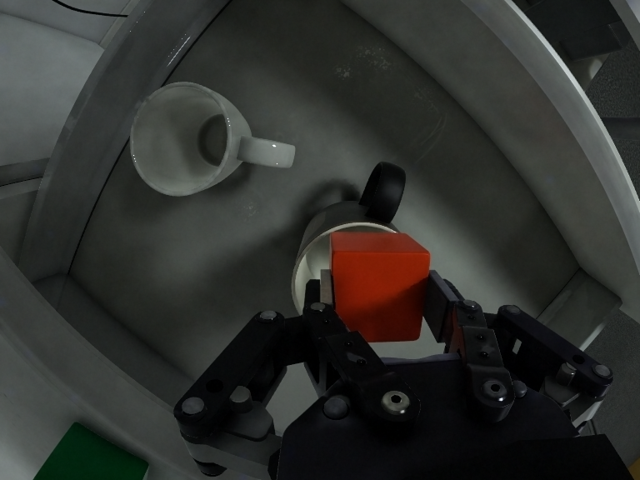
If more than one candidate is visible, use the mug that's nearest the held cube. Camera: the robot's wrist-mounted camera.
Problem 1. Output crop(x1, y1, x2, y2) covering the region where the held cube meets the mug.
crop(190, 90, 480, 380)
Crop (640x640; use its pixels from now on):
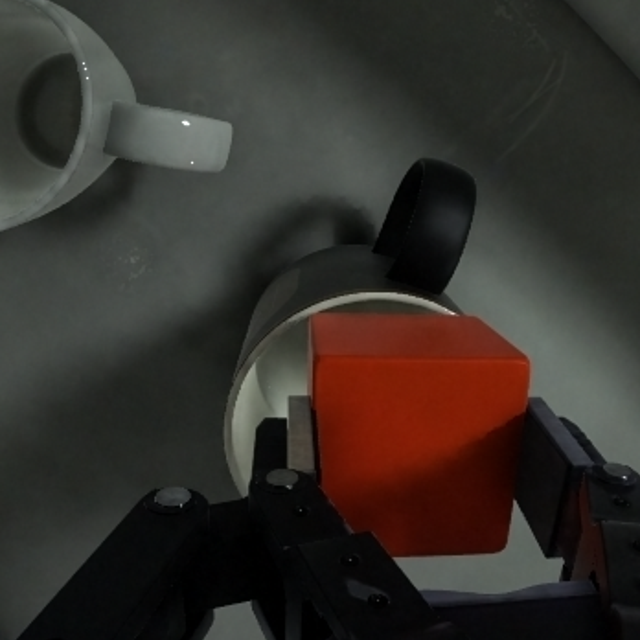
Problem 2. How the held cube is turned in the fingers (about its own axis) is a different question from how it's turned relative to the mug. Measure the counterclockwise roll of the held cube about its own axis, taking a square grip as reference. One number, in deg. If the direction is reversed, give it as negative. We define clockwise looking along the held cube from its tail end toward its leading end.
0
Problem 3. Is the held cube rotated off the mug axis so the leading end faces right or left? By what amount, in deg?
2° left
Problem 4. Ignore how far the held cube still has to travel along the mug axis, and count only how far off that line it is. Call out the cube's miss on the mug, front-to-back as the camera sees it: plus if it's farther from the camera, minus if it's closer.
-12.6 mm
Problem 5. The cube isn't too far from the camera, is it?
No, it isn't.
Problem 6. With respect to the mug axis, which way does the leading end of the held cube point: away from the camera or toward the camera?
Away
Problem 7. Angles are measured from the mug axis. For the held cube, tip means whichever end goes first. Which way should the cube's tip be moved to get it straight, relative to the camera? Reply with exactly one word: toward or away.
toward
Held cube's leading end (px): (390, 397)
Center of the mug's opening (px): (372, 437)
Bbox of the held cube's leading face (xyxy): [304, 311, 477, 475]
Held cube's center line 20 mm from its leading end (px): (400, 420)
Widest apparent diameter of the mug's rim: 279 px
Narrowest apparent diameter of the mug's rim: 250 px
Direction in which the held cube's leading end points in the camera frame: [0.00, -0.22, 0.98]
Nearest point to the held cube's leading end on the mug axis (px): (373, 442)
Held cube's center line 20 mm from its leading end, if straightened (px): (399, 425)
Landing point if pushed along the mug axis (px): (388, 393)
